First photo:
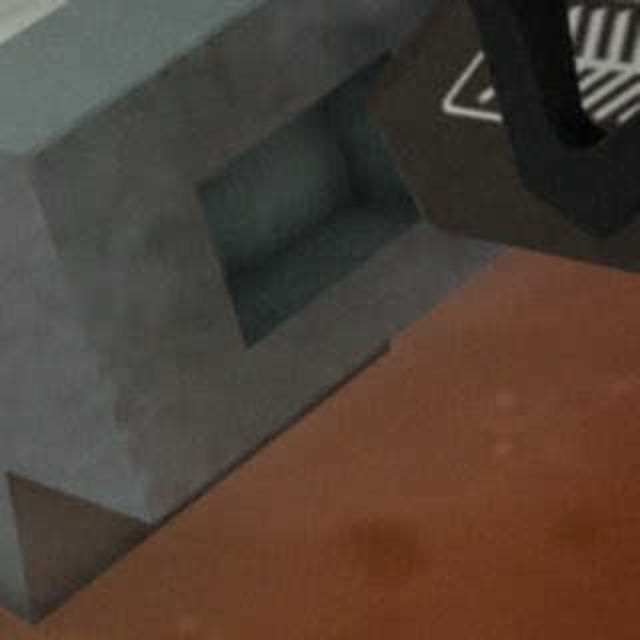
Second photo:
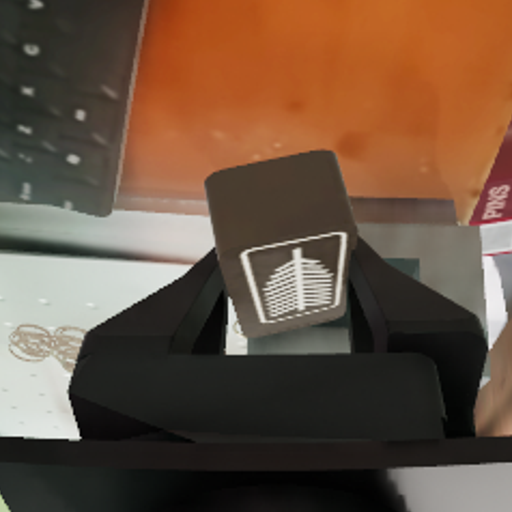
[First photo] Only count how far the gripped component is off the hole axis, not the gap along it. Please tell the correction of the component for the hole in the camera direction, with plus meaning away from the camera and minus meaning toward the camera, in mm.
-19.7 mm
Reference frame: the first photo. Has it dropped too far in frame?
No
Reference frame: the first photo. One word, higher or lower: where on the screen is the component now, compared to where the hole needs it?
higher
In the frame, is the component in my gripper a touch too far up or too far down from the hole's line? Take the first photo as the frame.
up
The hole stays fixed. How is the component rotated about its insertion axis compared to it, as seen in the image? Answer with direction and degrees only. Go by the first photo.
counterclockwise 14 degrees
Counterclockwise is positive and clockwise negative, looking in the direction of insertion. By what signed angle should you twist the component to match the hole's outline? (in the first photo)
-14°
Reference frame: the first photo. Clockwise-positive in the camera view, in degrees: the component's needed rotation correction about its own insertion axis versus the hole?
14°
